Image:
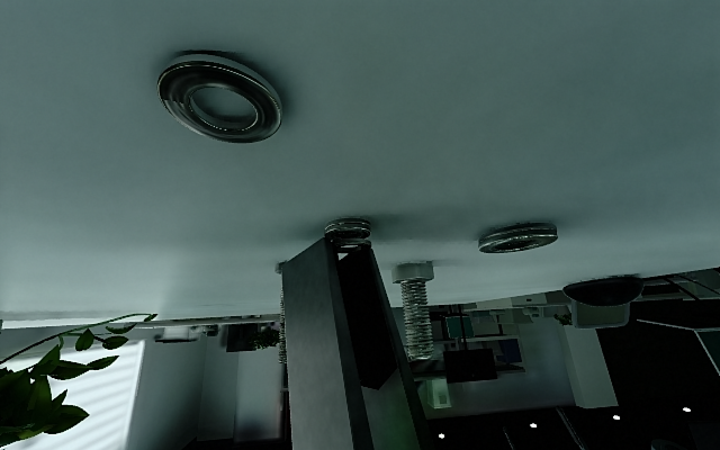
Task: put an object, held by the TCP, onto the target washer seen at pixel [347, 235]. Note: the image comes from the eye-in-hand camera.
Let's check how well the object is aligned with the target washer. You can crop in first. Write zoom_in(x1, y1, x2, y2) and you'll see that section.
zoom_in(300, 190, 420, 310)
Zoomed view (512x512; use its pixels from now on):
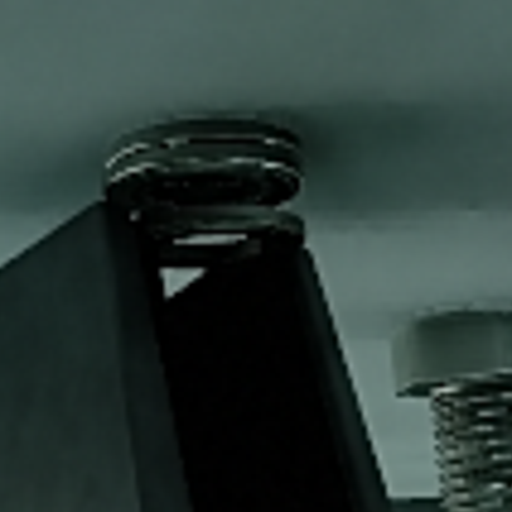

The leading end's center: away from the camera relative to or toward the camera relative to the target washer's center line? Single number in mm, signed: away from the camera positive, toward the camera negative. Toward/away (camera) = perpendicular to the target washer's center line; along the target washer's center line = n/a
6.3

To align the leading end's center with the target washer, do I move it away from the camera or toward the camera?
toward

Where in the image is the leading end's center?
(209,230)

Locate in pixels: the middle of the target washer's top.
(203,193)

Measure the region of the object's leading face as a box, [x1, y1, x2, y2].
[113, 203, 305, 253]

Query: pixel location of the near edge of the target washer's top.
(201,163)

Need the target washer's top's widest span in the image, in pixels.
200 px

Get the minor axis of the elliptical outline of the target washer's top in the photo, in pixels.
56 px

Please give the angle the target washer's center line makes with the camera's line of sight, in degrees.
74 degrees

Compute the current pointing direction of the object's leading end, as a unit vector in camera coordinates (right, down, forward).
[-0.06, -0.94, 0.32]

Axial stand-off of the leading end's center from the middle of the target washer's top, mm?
2.1 mm

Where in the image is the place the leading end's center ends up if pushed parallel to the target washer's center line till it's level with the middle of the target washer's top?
(209,210)
